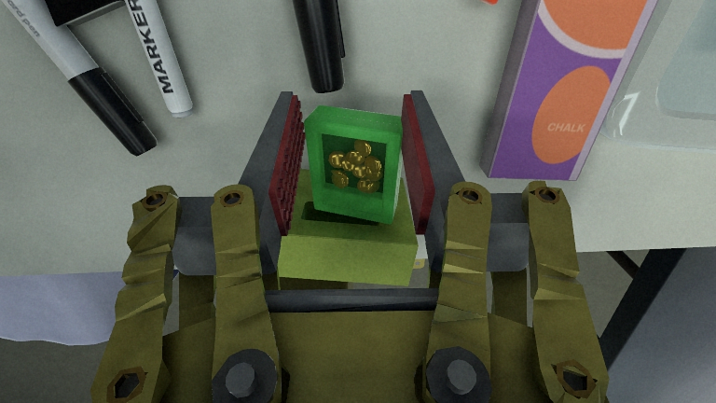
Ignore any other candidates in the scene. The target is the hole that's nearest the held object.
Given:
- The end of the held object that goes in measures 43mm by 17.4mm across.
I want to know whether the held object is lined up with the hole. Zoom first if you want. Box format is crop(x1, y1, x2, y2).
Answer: crop(250, 80, 430, 260)
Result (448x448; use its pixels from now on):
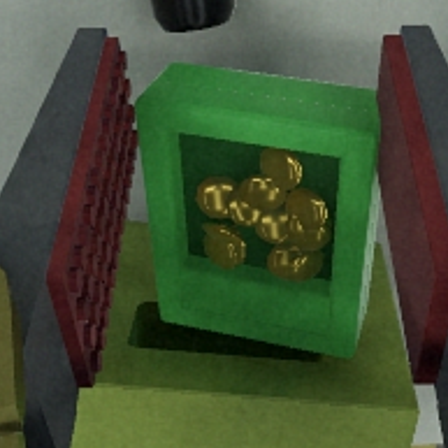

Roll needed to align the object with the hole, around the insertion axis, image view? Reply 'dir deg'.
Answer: ccw 15

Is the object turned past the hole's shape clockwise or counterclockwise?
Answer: clockwise

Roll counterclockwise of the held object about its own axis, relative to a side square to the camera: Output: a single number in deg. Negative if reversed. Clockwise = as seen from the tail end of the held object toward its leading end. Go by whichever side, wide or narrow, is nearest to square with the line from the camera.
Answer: -16

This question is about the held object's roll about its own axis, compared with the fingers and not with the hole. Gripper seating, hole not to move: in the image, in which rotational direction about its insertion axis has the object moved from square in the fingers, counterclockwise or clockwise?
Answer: Clockwise

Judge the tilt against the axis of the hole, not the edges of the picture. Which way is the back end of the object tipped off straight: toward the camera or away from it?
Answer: The back end is tipped toward the camera.

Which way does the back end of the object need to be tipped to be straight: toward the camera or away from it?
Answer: The back end needs to be tipped away from the camera.

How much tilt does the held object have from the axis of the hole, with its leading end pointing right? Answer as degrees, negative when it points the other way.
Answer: 5

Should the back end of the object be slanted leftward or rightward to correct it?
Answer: It should be slanted rightward.

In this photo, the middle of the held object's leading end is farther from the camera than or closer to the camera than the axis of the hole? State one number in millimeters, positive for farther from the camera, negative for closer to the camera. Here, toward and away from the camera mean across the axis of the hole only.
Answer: 0
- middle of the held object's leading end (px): (264,316)
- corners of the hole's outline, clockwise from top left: (138,300), (327,316), (332,363), (126,346)
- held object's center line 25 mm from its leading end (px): (264,225)
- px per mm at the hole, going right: 4.5
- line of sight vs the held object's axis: 46 degrees
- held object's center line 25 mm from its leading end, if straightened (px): (275,214)
